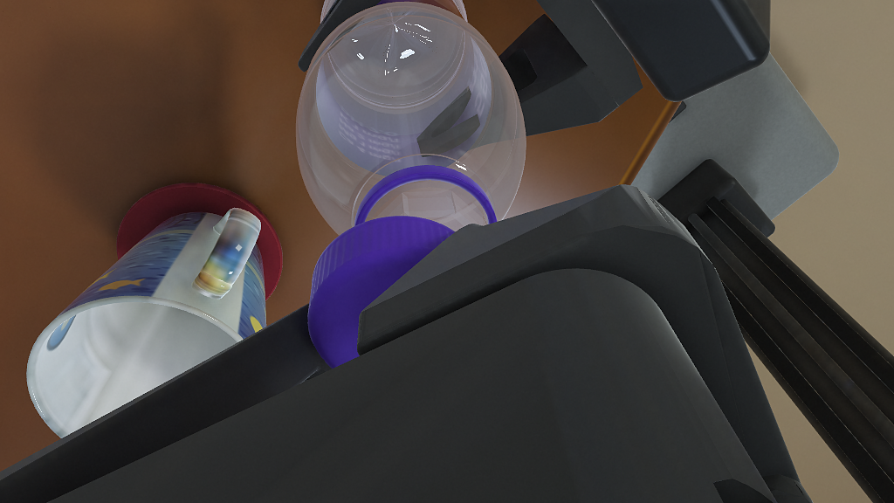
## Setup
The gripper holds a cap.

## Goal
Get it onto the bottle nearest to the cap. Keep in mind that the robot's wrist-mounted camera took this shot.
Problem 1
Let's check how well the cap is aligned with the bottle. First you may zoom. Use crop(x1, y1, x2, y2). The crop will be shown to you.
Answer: crop(180, 110, 550, 480)
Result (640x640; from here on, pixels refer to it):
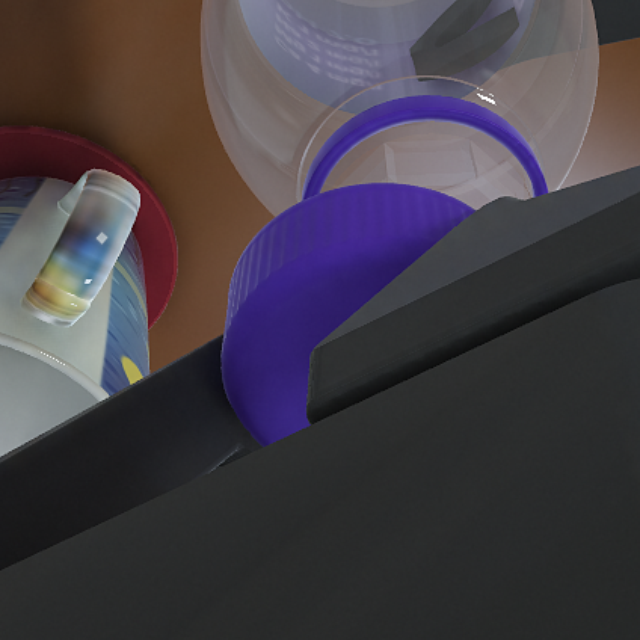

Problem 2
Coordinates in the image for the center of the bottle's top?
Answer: (433, 267)

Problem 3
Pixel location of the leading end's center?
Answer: (376, 303)

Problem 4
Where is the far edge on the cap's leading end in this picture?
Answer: (390, 407)

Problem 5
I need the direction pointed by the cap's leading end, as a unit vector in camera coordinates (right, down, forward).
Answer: [-0.12, -0.59, 0.80]

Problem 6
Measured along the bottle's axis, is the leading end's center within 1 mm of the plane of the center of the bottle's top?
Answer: no

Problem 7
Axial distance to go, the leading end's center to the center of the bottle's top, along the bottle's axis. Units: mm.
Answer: 8.8 mm

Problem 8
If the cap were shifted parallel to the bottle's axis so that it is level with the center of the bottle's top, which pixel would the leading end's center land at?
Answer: (373, 259)

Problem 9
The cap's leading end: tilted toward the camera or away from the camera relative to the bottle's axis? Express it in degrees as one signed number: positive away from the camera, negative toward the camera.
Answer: -6.6

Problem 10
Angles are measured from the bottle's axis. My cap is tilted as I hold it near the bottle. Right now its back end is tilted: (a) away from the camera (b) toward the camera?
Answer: a

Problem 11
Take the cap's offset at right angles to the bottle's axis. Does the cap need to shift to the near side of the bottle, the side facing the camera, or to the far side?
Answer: far

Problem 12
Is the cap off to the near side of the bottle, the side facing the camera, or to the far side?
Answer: near

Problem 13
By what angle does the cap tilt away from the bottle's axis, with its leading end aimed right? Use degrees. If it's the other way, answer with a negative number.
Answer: -0.6

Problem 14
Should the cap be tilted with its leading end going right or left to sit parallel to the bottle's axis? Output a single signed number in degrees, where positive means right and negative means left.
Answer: 0.6
